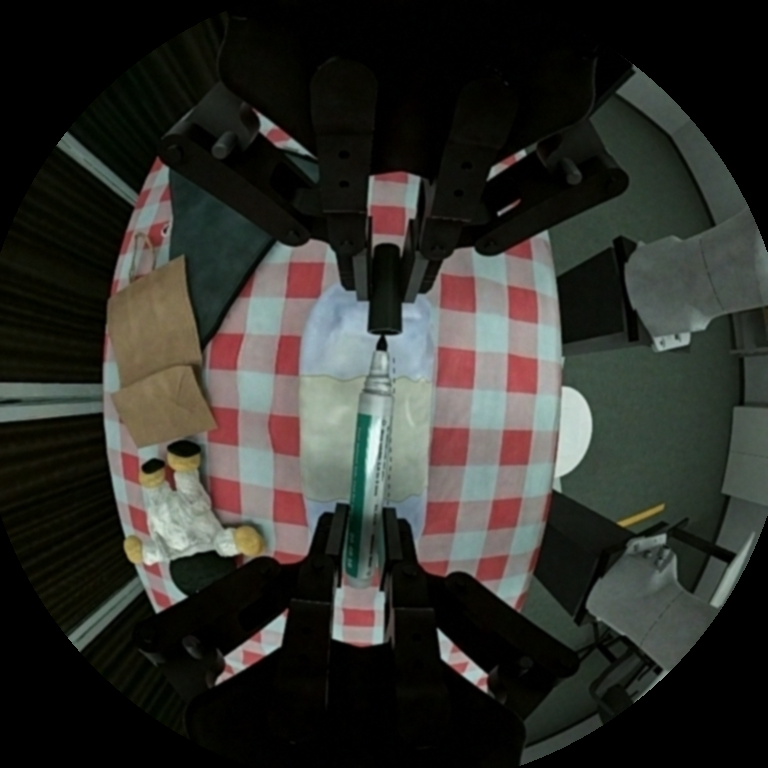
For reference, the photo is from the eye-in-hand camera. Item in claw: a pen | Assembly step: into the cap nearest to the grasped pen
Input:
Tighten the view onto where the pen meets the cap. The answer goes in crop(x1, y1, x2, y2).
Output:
crop(320, 290, 420, 390)
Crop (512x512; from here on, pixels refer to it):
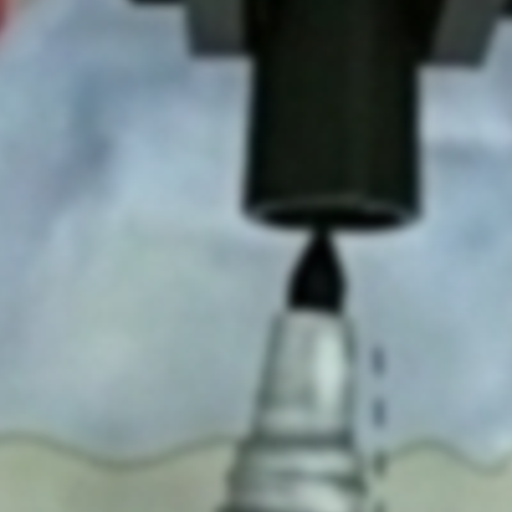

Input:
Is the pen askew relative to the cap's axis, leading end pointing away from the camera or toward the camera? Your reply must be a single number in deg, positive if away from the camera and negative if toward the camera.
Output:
1

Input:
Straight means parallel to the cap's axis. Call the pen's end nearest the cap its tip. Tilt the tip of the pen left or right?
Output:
Left

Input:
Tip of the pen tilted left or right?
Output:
Right

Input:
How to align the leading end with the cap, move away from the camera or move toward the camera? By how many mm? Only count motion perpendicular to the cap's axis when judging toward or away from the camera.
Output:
Can't tell exactly from this view: probably between 6.0 mm toward and 5.0 mm away. I'd look again from closer, or from another side.

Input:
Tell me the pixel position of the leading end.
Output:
(322, 233)

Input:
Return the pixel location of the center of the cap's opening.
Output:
(331, 218)

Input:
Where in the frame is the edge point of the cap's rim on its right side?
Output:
(402, 220)

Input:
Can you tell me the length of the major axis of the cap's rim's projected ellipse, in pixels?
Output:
141 px

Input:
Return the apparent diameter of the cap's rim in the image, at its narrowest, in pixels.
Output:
26 px

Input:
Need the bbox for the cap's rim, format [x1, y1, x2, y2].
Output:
[261, 204, 402, 231]

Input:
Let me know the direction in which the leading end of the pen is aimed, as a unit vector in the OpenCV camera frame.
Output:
[0.10, -0.99, 0.03]

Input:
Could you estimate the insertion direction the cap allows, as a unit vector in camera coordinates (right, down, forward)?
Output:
[0.02, -1.00, 0.01]

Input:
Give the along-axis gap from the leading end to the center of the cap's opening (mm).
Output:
1.7 mm

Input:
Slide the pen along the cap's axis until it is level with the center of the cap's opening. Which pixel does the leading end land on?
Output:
(323, 214)

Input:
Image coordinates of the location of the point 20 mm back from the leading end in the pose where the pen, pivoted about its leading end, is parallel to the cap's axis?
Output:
(317, 459)
